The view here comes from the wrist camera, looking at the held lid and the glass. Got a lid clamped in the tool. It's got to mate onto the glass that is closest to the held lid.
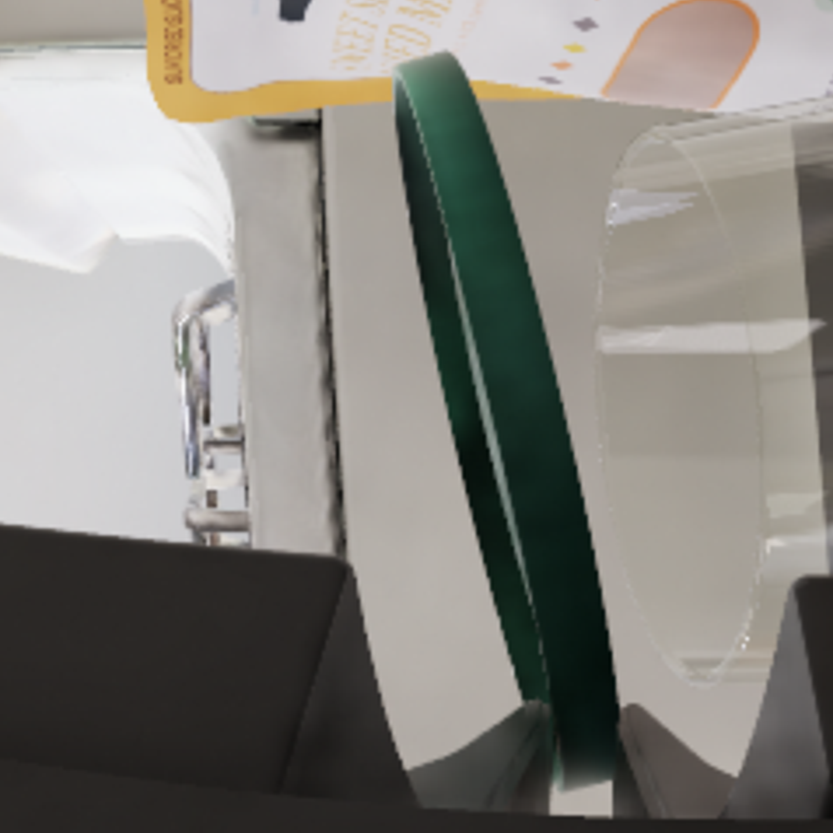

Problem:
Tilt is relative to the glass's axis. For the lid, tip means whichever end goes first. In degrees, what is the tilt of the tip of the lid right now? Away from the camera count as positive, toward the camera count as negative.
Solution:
-6°
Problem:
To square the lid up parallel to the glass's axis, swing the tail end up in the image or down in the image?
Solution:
up
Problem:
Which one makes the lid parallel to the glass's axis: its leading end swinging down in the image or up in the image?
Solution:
down
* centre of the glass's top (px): [661, 407]
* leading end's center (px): [519, 416]
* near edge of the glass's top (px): [759, 398]
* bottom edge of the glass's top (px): [687, 688]
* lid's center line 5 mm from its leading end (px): [479, 425]
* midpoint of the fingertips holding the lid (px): [580, 732]
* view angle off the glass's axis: 74°
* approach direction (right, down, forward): [0.96, -0.04, 0.26]
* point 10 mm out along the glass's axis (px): [583, 414]
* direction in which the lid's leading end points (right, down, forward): [0.96, -0.19, 0.19]
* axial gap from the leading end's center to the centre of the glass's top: 18 mm
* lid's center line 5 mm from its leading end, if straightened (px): [478, 419]
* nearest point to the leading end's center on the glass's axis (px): [518, 420]
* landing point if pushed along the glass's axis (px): [663, 404]
